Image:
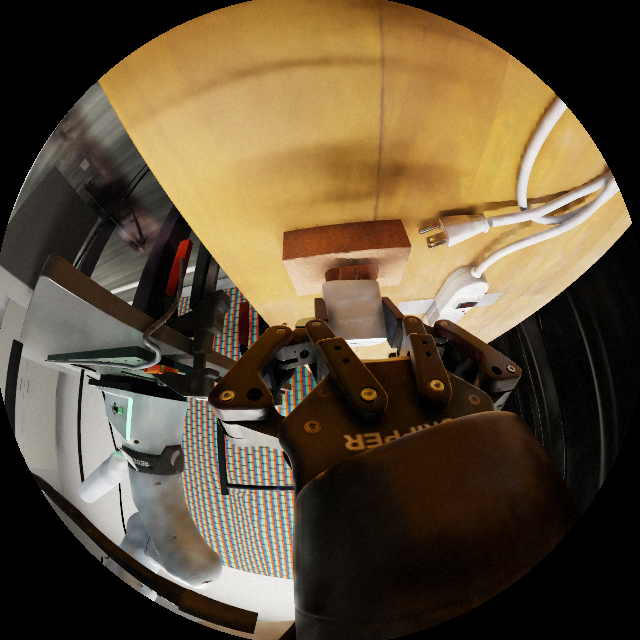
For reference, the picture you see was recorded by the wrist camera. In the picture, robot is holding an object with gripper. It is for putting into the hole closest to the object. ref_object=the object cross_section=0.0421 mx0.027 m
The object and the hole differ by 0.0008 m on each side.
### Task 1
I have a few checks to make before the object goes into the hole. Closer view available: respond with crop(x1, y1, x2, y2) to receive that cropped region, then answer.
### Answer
crop(290, 230, 440, 380)
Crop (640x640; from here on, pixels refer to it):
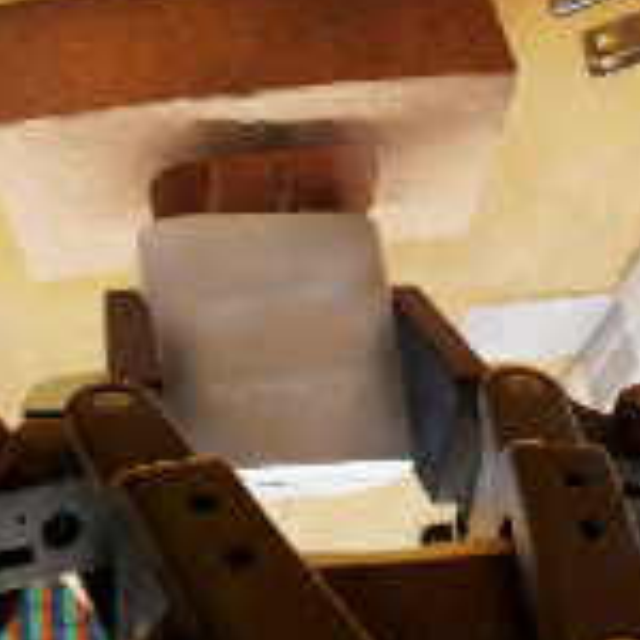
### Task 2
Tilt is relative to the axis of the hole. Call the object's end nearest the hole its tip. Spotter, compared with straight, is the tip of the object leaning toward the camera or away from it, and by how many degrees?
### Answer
Toward the camera, 7°
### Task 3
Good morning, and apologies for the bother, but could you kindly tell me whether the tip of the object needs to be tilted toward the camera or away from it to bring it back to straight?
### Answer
Away
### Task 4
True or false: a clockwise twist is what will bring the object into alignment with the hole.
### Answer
False
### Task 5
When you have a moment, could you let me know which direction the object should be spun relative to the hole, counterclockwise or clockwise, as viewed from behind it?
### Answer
Counterclockwise
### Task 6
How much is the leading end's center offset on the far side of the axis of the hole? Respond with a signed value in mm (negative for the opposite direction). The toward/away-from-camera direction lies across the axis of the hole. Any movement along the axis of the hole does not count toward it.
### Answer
-11.2
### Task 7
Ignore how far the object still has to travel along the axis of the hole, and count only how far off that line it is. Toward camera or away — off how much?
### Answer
11.2 mm toward the camera.
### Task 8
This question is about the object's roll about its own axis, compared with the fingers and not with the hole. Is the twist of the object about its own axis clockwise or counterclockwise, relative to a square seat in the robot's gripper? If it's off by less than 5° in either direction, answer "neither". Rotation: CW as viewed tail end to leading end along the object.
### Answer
neither
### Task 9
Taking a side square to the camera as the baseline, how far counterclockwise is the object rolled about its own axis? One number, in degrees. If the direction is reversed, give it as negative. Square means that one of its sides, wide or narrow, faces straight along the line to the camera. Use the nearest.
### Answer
-12
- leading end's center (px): (244, 166)
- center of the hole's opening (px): (264, 197)
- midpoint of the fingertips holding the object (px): (258, 332)
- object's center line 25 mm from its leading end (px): (260, 295)
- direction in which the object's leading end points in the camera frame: [-0.06, -0.96, 0.28]
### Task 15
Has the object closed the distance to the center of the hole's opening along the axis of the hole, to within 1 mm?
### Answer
yes
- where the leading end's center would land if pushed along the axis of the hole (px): (244, 165)
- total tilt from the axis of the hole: 7°
